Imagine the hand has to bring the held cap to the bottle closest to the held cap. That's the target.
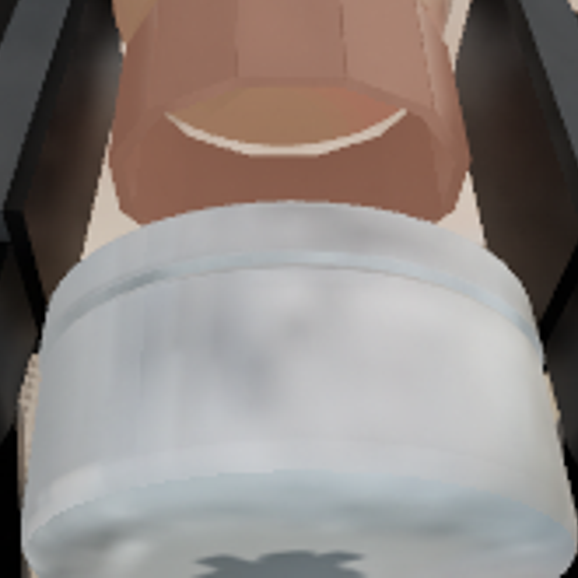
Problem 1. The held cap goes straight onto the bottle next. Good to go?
No. Tilt the held cap's back end 4 degrees away from the camera, pivoting on its leading end. Then guide it straight on.
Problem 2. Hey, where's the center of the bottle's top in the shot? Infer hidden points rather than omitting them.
[288, 188]
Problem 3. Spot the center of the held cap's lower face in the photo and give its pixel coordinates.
[287, 338]
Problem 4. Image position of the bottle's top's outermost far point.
[288, 271]
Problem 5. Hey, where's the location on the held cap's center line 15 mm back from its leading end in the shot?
[292, 538]
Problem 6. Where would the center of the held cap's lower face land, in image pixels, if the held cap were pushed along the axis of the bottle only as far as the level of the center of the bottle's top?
[286, 190]
